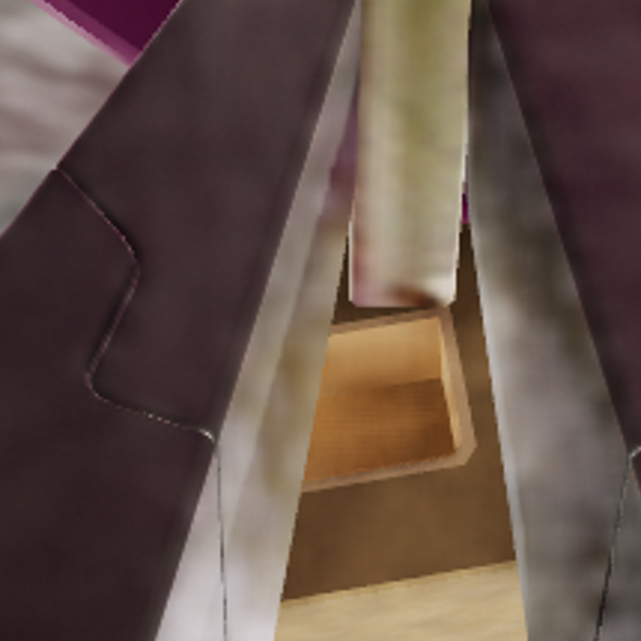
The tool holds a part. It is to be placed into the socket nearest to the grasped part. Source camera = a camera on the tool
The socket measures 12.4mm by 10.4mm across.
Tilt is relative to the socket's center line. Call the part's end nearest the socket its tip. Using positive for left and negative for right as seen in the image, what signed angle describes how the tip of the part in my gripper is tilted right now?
4°
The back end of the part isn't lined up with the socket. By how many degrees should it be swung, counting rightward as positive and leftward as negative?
-4°
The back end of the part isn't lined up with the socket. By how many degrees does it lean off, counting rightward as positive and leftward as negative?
+4°
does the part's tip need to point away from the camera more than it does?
yes
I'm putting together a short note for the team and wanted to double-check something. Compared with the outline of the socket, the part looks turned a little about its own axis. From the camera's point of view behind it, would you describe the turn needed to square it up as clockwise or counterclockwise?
Counterclockwise
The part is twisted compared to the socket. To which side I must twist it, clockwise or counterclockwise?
Counterclockwise
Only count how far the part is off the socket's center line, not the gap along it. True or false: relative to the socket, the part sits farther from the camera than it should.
True
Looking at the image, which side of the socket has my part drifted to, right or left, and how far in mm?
Right, 3.4 mm
